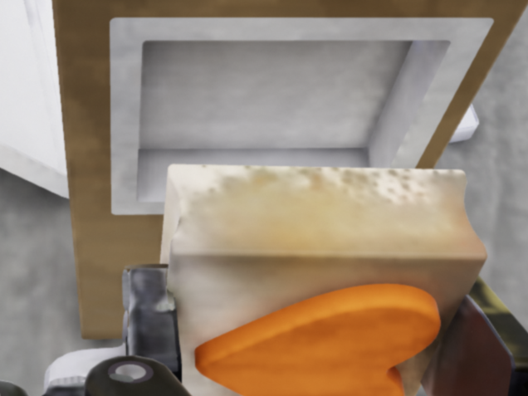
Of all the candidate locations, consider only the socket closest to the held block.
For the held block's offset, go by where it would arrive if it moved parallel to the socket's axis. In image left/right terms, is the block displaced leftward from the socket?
No
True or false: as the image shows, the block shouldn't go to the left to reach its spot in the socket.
False
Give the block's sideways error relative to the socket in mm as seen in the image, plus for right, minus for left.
+1.1 mm
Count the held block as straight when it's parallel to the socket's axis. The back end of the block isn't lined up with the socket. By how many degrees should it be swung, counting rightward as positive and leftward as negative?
-2°
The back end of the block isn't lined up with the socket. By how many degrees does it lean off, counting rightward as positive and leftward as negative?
+2°
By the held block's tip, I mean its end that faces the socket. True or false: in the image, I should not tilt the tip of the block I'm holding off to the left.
True
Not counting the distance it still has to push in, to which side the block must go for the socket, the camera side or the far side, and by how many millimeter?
To the far side, 0.7 mm.
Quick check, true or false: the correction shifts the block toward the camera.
False
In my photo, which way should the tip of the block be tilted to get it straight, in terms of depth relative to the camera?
Toward the camera
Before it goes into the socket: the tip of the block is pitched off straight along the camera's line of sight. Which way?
Away from the lens
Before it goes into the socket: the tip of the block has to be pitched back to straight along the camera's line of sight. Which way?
Toward the lens
